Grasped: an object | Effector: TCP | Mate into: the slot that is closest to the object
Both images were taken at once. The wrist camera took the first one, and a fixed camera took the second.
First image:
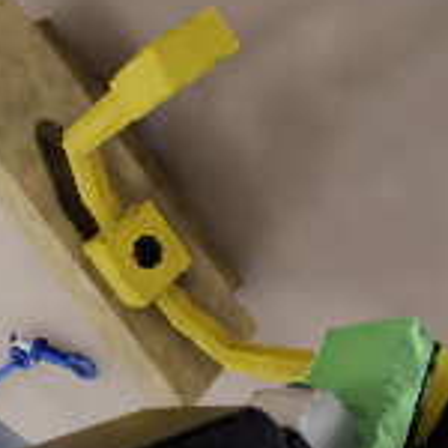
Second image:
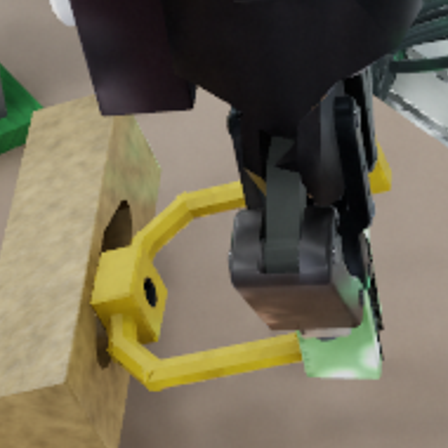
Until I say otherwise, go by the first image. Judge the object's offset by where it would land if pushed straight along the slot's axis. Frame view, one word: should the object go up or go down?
up
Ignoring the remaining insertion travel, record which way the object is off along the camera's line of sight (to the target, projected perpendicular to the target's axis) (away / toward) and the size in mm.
Away, 1.3 mm
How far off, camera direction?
1.3 mm too far from the camera.
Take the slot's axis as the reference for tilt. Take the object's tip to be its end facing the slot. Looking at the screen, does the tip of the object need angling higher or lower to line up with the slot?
Lower
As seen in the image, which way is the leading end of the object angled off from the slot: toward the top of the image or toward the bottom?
top
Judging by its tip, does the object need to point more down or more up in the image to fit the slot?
down
